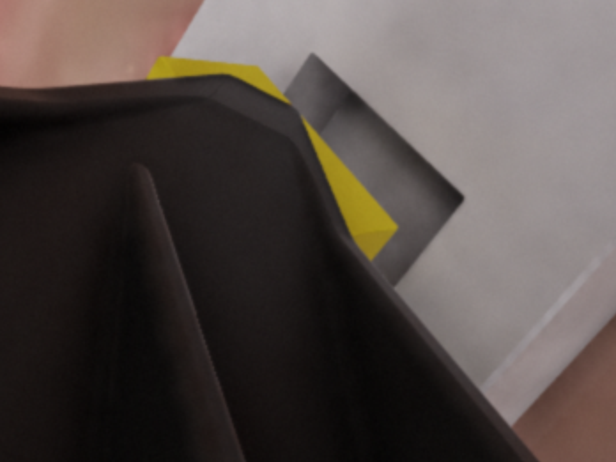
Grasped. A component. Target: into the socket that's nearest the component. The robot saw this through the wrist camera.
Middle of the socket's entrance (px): x=315, y=206
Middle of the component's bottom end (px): x=262, y=220
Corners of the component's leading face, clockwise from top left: x=257, y=64, x=399, y=227, x=267, y=385, x=159, y=215
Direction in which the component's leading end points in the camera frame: [0.71, 0.08, 0.70]
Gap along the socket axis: 6.5 mm
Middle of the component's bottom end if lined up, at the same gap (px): x=286, y=203
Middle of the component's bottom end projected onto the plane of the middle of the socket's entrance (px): x=291, y=222
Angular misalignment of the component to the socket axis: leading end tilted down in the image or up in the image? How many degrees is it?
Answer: 7 degrees up
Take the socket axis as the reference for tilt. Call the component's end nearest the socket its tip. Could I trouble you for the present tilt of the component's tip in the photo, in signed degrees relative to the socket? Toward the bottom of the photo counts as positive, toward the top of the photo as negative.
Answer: -7°
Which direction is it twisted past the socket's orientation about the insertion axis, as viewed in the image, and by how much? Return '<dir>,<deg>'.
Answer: clockwise,4
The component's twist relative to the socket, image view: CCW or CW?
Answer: CW
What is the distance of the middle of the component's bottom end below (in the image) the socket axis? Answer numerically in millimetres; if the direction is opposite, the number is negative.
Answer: 2.6
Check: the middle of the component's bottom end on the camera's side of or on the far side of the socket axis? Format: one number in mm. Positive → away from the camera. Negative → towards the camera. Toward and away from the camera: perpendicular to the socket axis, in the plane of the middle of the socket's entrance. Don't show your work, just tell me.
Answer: 4.2
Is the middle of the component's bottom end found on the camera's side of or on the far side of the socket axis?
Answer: Far side
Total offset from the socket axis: 4.9 mm
